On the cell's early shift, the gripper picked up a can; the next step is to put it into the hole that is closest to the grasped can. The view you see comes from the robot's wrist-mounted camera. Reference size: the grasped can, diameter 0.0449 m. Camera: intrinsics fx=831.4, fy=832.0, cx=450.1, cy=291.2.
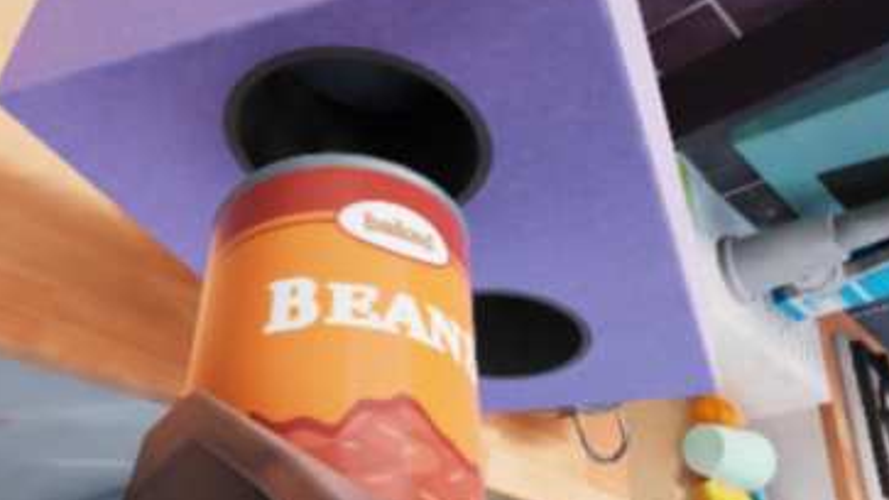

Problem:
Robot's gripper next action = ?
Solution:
Swing the can's tail end 5.1° left and 7.9° away from the camera, pivoting on its leading end. Then slide it straight in.
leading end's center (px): (342, 245)
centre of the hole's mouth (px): (358, 148)
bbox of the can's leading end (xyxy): [213, 151, 468, 319]
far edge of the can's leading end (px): (331, 318)
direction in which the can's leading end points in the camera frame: [-0.04, -0.79, 0.61]
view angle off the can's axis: 49.3°
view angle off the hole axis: 50.4°
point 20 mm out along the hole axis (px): (344, 234)
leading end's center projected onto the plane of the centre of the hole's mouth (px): (359, 147)
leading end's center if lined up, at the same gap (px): (342, 246)
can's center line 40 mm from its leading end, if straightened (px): (306, 461)
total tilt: 9.3°
